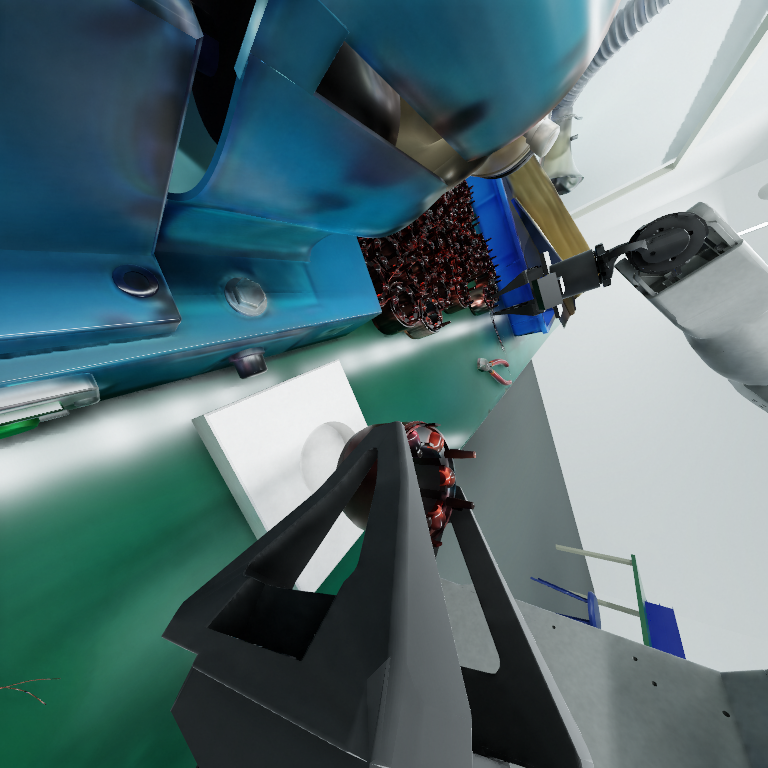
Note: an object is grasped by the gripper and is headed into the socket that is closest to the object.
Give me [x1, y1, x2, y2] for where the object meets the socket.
[150, 310, 520, 680]
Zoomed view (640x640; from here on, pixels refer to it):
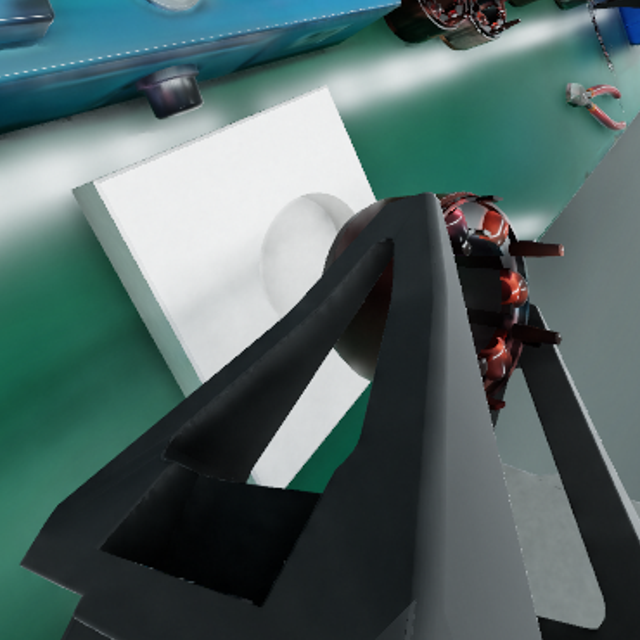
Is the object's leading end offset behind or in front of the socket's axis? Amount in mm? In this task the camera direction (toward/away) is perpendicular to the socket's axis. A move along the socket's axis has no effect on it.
In front, 12.3 mm
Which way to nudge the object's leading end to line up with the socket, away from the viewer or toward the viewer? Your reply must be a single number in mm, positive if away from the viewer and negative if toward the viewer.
12.3
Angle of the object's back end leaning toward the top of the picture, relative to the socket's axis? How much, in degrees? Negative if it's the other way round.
-1
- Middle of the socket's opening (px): (318, 257)
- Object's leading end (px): (386, 283)
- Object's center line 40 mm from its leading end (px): (507, 297)
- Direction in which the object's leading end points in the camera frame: [-0.72, 0.16, 0.67]
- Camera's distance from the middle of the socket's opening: 18.2 cm
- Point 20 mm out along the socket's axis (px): (351, 258)
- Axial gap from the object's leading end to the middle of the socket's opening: 50.9 mm
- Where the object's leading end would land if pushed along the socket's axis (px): (289, 275)
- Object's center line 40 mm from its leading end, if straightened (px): (508, 293)
